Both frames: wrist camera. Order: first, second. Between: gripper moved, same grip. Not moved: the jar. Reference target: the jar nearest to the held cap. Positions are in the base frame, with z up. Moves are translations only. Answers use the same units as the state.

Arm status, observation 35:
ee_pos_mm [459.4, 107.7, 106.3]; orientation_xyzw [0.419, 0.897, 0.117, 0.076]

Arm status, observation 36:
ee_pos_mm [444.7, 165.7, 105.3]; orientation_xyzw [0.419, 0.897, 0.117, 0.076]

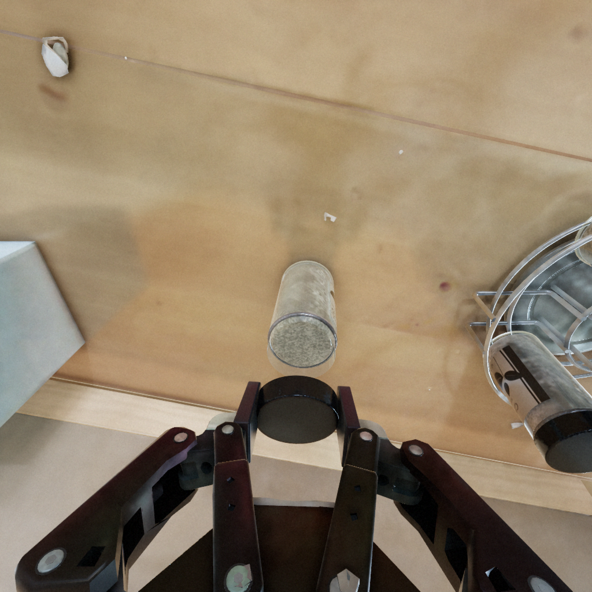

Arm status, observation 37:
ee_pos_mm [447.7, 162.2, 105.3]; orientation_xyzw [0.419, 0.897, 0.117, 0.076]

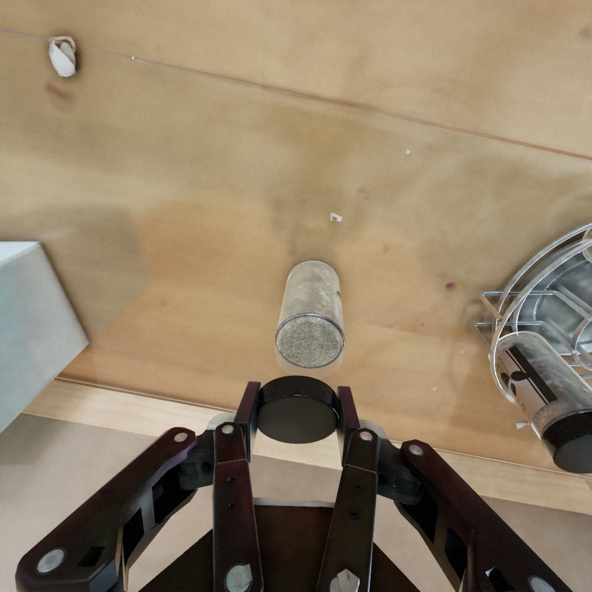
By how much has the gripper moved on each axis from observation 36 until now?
[3.0, -3.5, 0.0]
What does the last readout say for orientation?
[0.419, 0.897, 0.117, 0.076]
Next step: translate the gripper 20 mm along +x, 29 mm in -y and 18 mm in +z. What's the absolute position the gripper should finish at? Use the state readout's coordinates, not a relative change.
[467.7, 133.2, 123.3]
